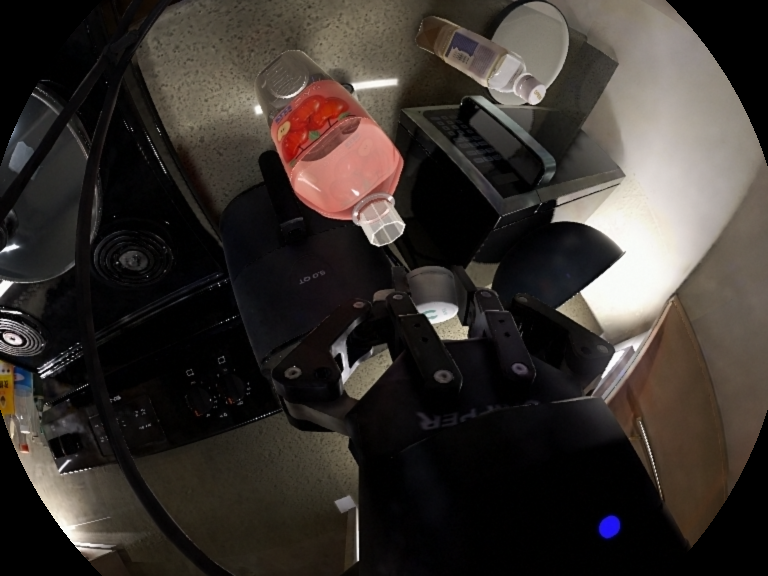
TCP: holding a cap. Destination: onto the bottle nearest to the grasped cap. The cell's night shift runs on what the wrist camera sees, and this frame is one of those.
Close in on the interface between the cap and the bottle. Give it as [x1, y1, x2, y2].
[340, 190, 490, 340]
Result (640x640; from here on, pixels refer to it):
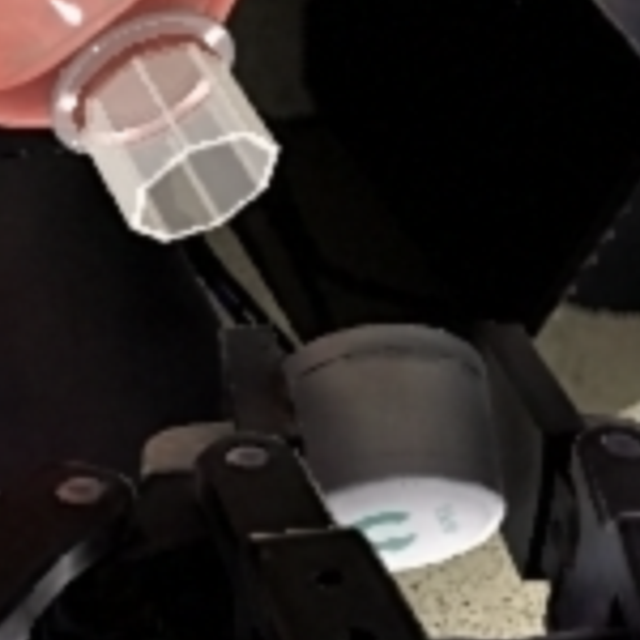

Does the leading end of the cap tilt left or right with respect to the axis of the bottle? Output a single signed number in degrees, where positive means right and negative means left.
20

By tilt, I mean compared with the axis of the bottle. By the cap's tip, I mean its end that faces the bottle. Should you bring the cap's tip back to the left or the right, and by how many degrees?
The left, 20°

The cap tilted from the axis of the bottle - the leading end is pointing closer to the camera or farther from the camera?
Farther

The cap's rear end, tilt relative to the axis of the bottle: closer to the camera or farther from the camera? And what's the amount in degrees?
Closer, 16°
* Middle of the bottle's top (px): (205,188)
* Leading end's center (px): (377,384)
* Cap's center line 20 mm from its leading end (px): (394,509)
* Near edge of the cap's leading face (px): (356,324)
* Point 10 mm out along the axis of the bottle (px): (235,237)
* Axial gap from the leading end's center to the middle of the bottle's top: 41.1 mm
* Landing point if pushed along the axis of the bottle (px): (244,169)
